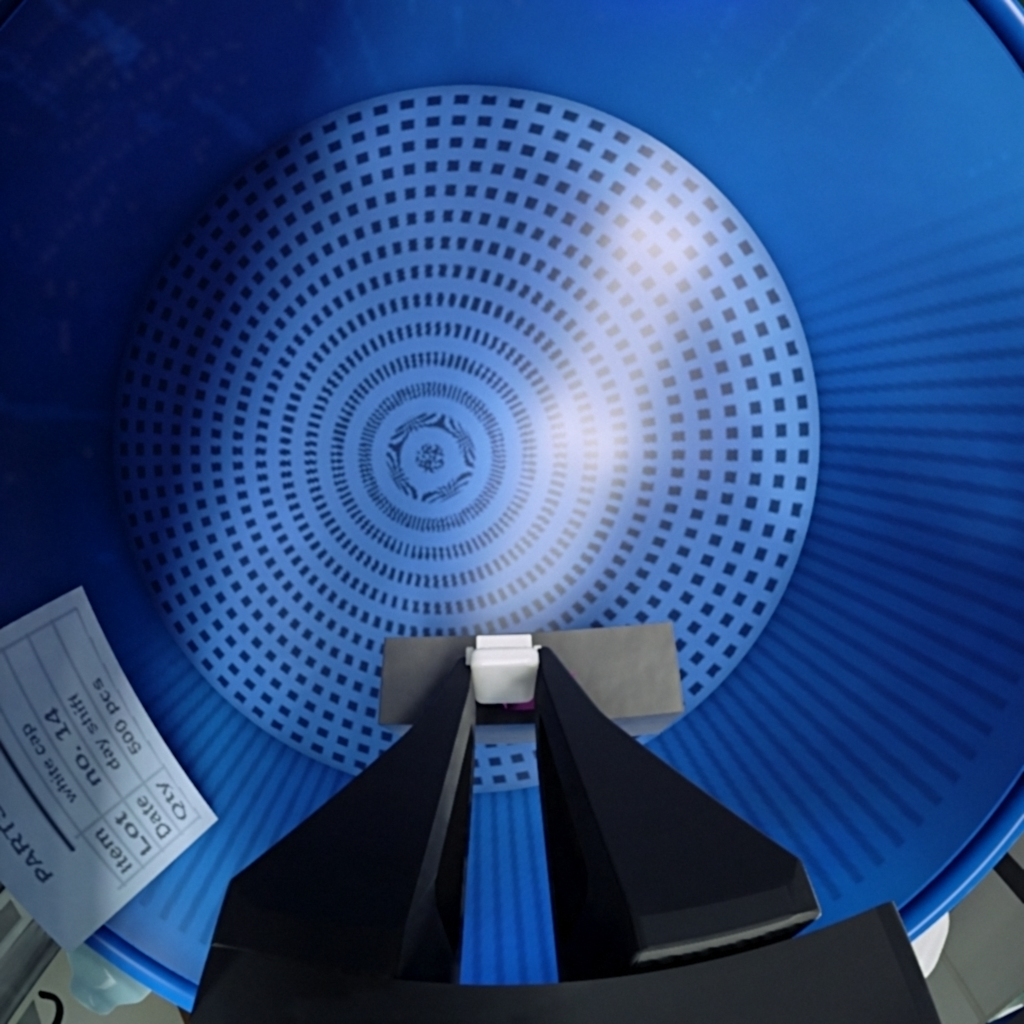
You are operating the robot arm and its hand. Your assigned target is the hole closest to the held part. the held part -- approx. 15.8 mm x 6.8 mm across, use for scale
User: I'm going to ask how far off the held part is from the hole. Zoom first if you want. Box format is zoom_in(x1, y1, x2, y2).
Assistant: zoom_in(420, 580, 620, 780)
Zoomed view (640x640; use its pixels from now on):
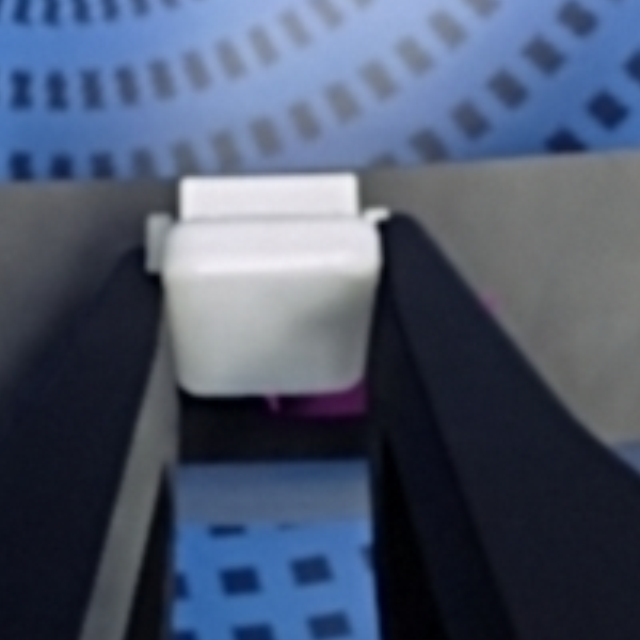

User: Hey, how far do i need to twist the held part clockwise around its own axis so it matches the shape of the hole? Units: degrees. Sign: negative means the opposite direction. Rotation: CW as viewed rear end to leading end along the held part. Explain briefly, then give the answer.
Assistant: Across its leading end, its midline runs from (180, 357) to (356, 352)
Matched to the hole, that would run from (180, 355) to (356, 355)
So it's rolled about 2° counterclockwise
=> 2

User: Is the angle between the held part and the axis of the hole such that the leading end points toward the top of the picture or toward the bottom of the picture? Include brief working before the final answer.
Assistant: Leading end at (268, 355)
20 mm back along its center line: (269, 245)
If it were straight, that would be at (231, 286)
The difference has a component of 41.6 px toward the top of the picture
At about 14.86 px/mm, that's 41.6 / 14.86 = 2.8 mm
Its rear end leans asin(2.8 / 20) = 8° that way, so its leading end points toward the bottom of the picture
=> Down

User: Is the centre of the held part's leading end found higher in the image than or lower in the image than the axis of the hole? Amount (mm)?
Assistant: 0.3 mm lower

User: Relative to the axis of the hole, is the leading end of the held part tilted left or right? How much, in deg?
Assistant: 7° left

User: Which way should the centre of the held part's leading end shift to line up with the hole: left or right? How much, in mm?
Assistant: 6.9 mm right

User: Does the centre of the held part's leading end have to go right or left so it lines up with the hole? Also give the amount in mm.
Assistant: 6.9 mm right

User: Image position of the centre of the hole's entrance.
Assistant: (365, 363)

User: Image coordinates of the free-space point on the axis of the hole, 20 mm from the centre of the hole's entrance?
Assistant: (345, 298)

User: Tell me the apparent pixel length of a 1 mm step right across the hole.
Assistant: 12.9

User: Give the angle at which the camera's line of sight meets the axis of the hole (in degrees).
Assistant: 13

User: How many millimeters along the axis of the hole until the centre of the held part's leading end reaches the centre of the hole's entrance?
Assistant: Hard to tell from nearly end-on: probably 0 to 13 mm. A side view would settle it.

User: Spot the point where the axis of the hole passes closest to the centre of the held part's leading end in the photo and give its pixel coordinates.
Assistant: (360, 349)

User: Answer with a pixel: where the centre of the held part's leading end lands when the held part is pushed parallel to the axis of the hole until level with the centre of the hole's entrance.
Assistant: (276, 369)

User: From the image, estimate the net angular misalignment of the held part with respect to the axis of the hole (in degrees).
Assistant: 11
